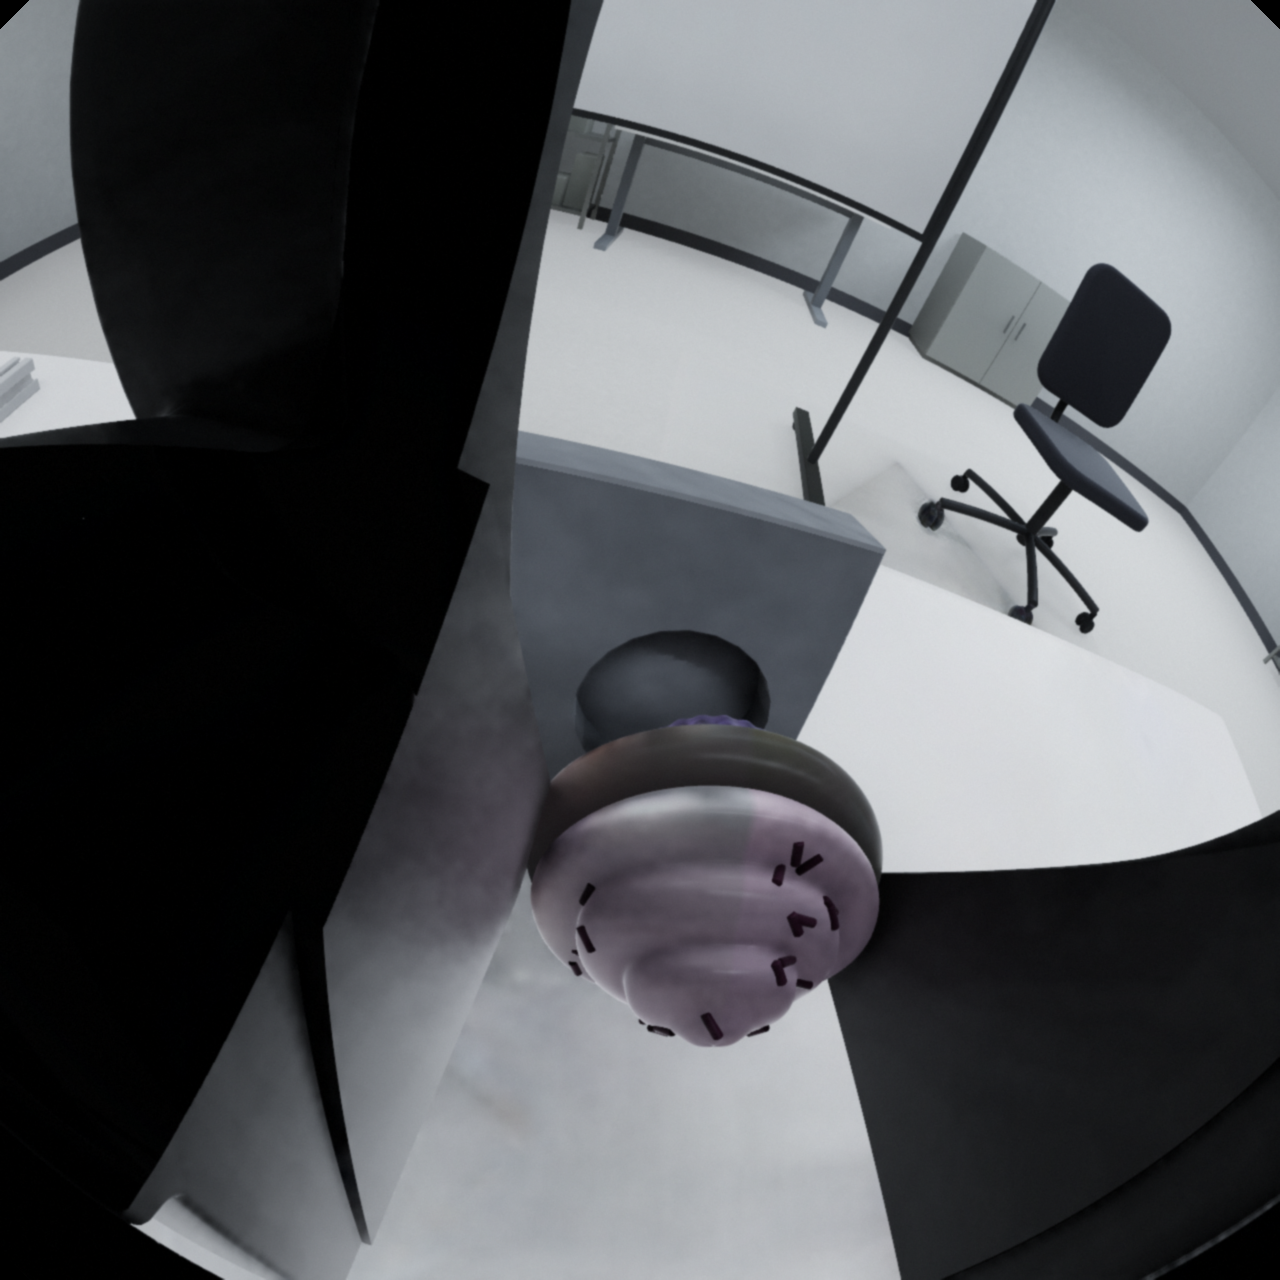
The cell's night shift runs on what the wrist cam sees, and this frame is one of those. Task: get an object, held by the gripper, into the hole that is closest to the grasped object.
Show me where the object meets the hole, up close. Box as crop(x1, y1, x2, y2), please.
crop(200, 490, 950, 1240)
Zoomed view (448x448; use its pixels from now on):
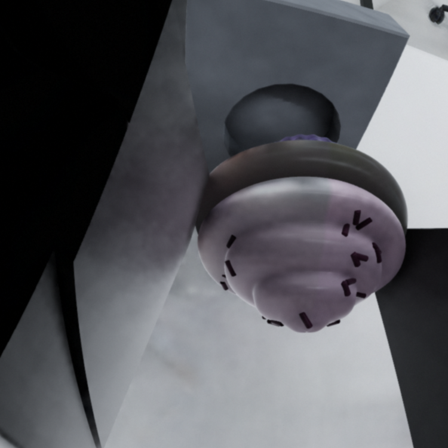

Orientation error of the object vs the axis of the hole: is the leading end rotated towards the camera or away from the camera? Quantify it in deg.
away, 7°

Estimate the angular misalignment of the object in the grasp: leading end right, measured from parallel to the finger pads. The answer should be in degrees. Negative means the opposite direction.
-1

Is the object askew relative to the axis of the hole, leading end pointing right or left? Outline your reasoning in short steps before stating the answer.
Leading end at (303, 172)
50 mm back along its center line: (306, 319)
If it were straight, that would be at (332, 327)
The difference has a component of 23.9 px left
At about 4.78 px/mm, that's 23.9 / 4.78 = 5.0 mm
Its back end leans asin(5.0 / 50) = 6° that way, so its leading end points right
=> right
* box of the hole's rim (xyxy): [222, 83, 340, 177]
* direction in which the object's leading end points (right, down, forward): [0.07, -0.43, 0.90]
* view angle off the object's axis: 39°
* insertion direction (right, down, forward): [-0.05, -0.52, 0.85]
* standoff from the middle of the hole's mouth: 19.6 mm
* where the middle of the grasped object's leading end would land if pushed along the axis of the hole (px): (296, 132)
